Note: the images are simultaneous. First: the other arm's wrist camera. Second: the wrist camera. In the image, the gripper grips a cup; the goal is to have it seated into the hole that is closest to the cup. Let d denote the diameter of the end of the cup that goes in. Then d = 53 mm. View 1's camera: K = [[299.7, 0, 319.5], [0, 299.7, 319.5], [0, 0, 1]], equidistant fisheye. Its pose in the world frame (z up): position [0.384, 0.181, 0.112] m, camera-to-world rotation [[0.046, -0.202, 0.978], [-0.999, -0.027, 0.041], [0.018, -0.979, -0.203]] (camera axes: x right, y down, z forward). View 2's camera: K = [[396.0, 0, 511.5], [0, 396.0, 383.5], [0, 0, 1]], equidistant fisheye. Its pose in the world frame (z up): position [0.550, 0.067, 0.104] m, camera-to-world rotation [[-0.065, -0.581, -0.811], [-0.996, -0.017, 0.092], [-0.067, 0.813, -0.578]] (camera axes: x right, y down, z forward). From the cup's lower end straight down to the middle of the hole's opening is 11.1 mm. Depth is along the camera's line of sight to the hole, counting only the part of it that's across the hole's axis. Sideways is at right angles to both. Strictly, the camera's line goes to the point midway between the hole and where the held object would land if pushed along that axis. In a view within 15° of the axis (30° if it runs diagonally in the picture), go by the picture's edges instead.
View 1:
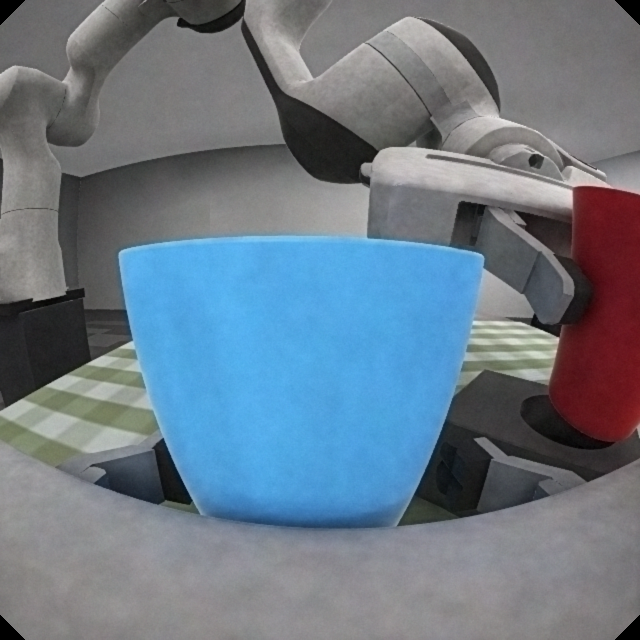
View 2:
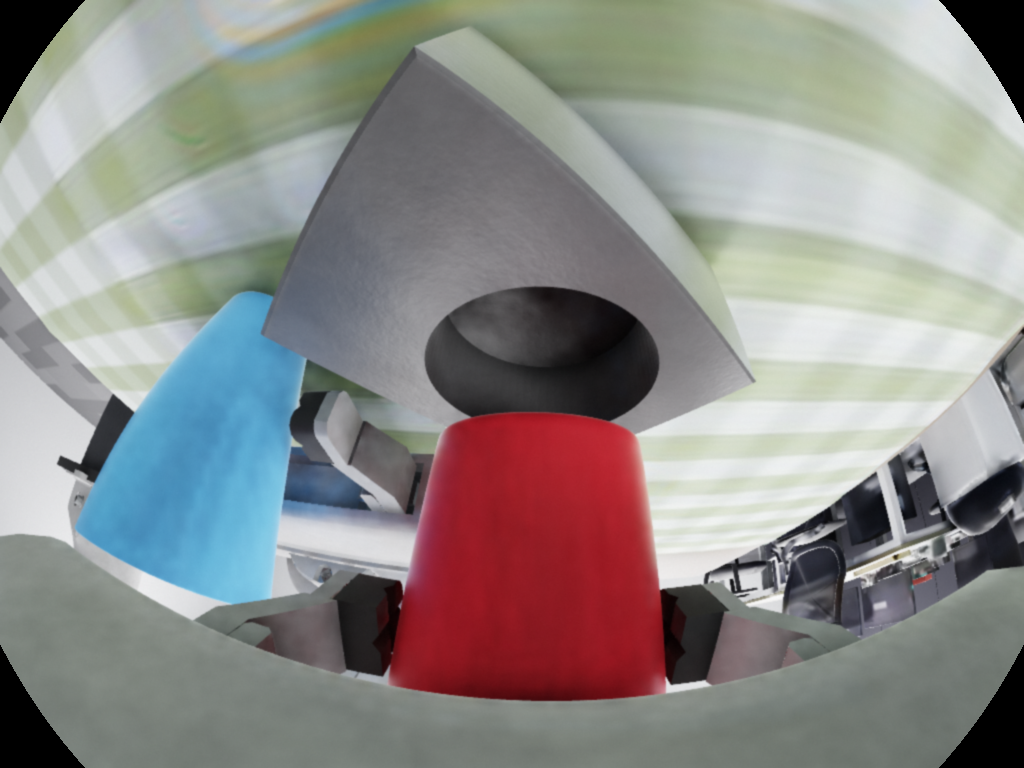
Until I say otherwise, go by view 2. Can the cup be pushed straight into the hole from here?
Not yet. Tilt the cup's back end 13° closer to the camera, pivoting on its leading end. Move the cup 10.6 mm closer to the camera. Then push it straight in.
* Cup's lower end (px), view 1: (591, 406)
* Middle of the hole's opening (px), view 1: (570, 418)
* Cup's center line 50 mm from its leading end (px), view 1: (635, 294)
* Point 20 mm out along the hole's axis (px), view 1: (582, 377)
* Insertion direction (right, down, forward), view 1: [-0.02, 0.98, 0.20]
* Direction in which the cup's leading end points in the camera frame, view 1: [-0.01, 0.91, 0.41]
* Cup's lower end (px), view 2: (539, 441)
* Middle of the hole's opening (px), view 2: (541, 376)
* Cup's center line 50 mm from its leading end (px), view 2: (529, 652)
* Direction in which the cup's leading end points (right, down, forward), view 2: [0.05, -0.92, 0.38]
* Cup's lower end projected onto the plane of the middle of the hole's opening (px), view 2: (540, 402)
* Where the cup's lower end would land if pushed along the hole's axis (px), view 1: (583, 428)
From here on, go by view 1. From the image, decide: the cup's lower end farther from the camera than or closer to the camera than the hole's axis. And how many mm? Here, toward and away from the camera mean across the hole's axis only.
Closer, 6.7 mm
